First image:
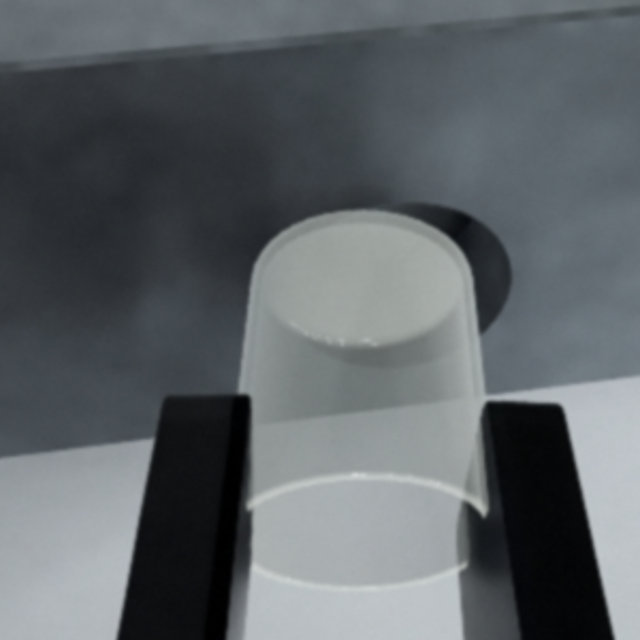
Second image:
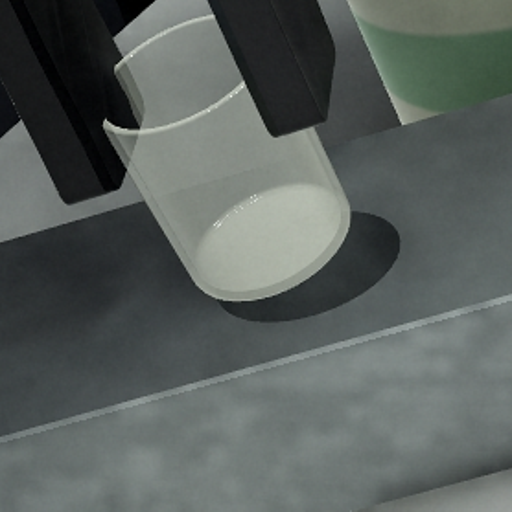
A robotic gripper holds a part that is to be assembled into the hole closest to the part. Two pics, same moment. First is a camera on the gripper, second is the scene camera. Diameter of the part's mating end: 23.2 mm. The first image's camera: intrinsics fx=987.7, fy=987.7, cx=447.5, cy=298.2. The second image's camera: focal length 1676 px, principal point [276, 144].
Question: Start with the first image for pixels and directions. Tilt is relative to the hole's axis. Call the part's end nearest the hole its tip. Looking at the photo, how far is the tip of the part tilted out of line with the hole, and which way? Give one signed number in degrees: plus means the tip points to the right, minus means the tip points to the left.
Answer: 6°

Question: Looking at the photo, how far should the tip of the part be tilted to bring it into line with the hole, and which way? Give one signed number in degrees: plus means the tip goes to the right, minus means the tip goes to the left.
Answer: -6°

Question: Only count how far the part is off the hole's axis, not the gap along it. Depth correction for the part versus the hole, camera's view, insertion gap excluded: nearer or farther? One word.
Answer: farther

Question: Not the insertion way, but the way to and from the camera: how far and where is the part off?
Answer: 4.5 mm too close to the camera

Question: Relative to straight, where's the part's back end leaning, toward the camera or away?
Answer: It's leaning away from the camera.

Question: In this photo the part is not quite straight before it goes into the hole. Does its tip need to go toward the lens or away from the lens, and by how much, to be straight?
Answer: Away from the lens, 7°

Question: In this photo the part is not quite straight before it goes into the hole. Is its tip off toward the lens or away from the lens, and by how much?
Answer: Toward the lens, 7°

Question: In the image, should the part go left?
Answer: No

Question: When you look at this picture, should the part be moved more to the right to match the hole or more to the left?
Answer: right

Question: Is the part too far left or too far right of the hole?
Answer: left
